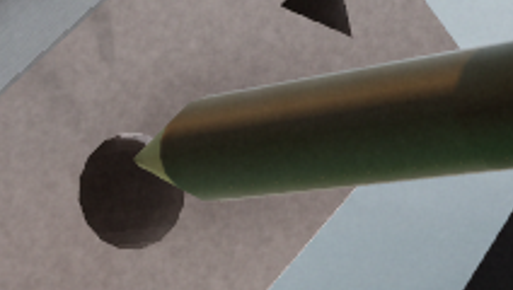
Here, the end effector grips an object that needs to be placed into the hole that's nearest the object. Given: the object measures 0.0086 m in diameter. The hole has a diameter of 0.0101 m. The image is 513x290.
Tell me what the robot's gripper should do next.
Move the object 3 mm down in the image. Then guide it straight in.
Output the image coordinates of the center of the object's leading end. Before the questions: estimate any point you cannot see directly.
x=138, y=159
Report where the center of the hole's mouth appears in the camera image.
x=132, y=190
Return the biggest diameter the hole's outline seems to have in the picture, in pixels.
118 px
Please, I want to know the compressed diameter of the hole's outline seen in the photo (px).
105 px
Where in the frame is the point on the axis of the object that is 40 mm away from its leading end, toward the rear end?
x=426, y=117
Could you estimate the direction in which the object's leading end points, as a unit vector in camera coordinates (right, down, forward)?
[-0.72, 0.16, 0.68]
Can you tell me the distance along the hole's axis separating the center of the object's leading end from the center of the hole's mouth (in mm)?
3 mm
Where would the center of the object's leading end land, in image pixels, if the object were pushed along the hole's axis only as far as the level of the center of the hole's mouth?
x=124, y=162
